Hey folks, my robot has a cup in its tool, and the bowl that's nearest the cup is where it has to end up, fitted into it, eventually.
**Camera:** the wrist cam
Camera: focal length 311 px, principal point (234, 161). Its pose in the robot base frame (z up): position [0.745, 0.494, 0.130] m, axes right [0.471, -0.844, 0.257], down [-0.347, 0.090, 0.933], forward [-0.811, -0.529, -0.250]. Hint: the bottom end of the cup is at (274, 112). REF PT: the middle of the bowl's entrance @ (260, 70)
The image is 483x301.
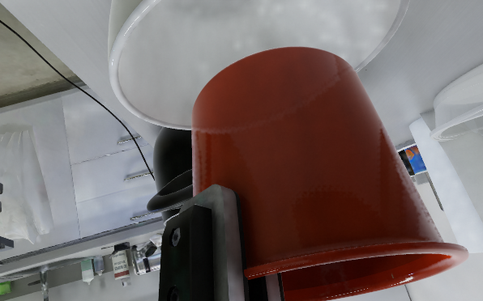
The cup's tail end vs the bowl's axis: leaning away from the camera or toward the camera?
toward

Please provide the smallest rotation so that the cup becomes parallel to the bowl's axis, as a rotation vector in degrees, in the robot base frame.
[15, -11, 0]

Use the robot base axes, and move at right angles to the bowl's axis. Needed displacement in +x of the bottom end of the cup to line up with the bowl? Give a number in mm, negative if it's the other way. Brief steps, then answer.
Move right ≈ -0.2 mm, along [0.68, -0.73, 0.00]
Move away from the camera ≈ -9.2 mm, along [-0.73, -0.68, 0.00]
x: -0.2 × 0.68 + -9.2 × -0.73 = 6.6 mm
Answer: 6.6

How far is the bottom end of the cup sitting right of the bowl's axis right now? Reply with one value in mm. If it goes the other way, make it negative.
0.2

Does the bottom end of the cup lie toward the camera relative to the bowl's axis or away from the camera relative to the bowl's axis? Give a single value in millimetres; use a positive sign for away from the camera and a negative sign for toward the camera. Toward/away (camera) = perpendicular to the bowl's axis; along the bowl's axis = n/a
9.2

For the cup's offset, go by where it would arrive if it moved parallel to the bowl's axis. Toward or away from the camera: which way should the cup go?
Toward the camera

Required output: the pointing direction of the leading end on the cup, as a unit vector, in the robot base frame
[-0.18, -0.25, -0.95]
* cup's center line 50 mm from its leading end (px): (298, 209)
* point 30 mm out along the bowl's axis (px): (279, 129)
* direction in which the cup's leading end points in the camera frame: [-0.12, -0.85, 0.52]
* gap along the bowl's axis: 18.4 mm
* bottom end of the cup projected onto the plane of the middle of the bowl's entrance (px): (263, 78)
